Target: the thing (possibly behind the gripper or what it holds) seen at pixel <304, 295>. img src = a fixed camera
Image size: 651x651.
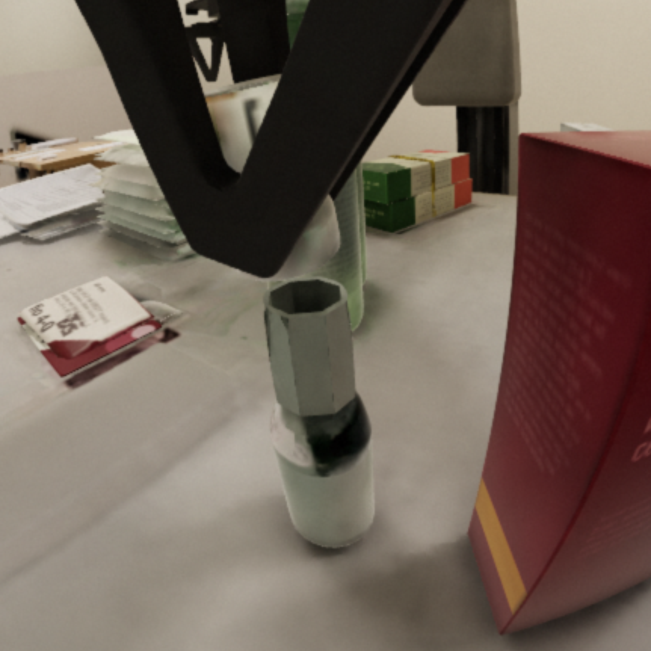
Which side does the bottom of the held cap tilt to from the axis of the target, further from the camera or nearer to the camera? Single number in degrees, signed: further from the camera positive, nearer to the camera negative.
5.3

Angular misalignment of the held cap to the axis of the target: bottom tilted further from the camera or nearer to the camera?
Further

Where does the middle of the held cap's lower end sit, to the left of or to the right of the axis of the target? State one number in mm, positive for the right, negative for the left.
-3

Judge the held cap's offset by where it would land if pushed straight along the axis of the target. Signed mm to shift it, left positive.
-3 mm

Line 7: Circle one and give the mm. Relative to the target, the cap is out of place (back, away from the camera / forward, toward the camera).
Forward, toward the camera, 1 mm
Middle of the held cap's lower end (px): (285, 250)
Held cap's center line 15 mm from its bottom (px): (265, 170)
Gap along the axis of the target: 10 mm
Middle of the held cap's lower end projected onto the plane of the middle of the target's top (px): (291, 300)
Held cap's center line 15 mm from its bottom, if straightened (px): (277, 166)
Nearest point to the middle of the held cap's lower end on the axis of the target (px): (299, 246)
